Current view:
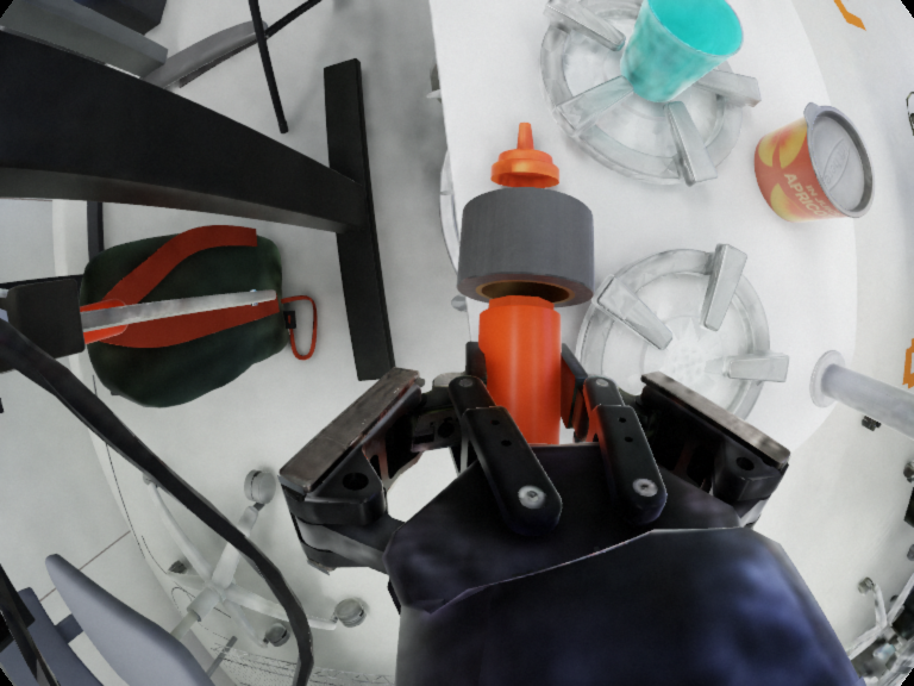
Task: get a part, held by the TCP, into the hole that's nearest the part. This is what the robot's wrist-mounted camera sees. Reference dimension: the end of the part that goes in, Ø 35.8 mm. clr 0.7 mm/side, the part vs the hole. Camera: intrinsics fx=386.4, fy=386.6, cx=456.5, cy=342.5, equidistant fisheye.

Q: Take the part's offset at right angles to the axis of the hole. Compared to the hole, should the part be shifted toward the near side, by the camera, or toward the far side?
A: Toward the near side, 7.4 mm.
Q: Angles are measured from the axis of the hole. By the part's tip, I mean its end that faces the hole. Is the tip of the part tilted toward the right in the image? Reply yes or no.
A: no
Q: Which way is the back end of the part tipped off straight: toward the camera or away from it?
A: The back end is tipped toward the camera.
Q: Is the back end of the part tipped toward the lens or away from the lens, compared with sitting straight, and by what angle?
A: Toward the lens, 3.9°
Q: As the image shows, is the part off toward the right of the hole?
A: No
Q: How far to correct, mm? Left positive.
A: -1.9 mm
